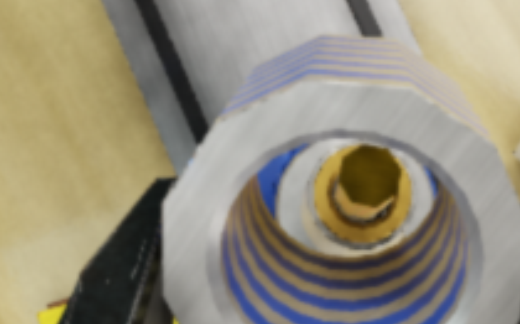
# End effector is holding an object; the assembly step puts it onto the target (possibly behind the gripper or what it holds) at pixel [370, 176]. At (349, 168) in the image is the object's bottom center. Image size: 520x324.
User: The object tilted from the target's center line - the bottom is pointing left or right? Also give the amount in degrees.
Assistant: 2° right
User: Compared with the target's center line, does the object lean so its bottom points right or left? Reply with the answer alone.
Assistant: Right
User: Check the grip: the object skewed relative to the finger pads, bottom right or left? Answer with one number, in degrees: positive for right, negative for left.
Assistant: 1
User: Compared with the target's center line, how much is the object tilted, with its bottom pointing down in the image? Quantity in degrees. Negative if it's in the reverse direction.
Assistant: -23
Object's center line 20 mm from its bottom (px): (347, 204)
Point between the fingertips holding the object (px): (347, 196)
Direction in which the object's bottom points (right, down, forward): [0.01, -0.30, 0.96]
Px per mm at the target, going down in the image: 5.4
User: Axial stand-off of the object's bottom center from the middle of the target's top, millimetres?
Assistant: Hard to tell from nearly end-on: roughly 0 to 13 mm. A look from the side would help.
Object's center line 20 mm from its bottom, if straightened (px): (352, 152)
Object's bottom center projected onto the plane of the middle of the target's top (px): (347, 174)
